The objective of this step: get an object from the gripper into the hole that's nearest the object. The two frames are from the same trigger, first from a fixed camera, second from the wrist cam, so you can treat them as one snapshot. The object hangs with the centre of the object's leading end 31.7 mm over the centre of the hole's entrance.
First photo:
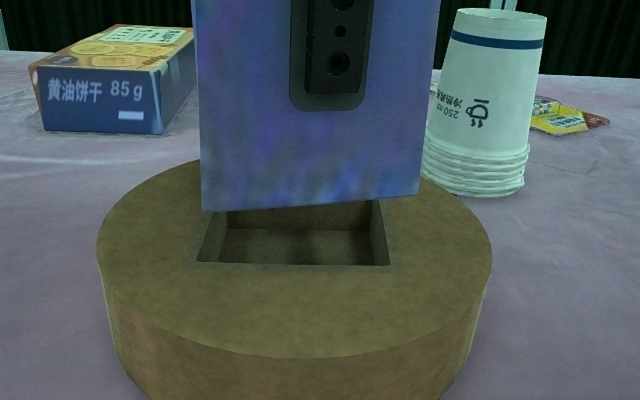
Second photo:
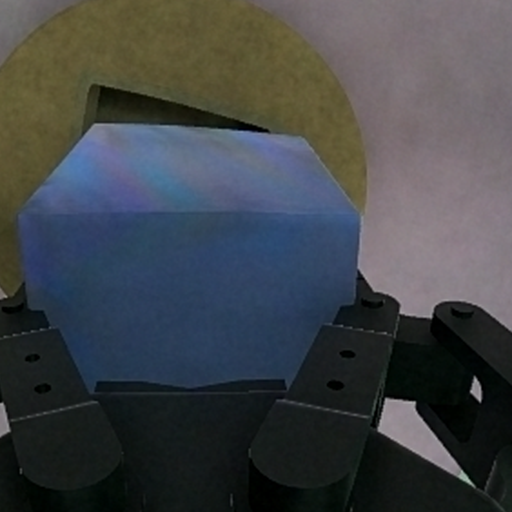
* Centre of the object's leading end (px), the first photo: [300, 162]
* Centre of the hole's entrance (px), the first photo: [299, 217]
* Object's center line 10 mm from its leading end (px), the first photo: [300, 137]
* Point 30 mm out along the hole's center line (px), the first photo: [301, 152]
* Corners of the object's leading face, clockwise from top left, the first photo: [201, 134], [365, 128], [425, 199], [202, 214]
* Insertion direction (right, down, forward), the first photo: [-0.06, 0.88, 0.46]
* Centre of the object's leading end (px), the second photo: [197, 233]
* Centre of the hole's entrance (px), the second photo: [161, 197]
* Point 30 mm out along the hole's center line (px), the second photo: [155, 220]
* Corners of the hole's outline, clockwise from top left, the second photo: [90, 83], [276, 126], [227, 301], [58, 263]
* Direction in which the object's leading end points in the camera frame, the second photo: [-0.01, -0.37, 0.93]
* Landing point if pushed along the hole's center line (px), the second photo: [197, 206]
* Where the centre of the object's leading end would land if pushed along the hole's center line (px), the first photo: [297, 234]
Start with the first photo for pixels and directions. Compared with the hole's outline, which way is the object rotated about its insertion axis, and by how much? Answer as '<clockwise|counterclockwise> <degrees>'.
counterclockwise 11
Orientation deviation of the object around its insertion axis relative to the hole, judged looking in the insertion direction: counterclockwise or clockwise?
counterclockwise
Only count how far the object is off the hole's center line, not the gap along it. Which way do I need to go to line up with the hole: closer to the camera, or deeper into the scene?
Deeper into the scene.
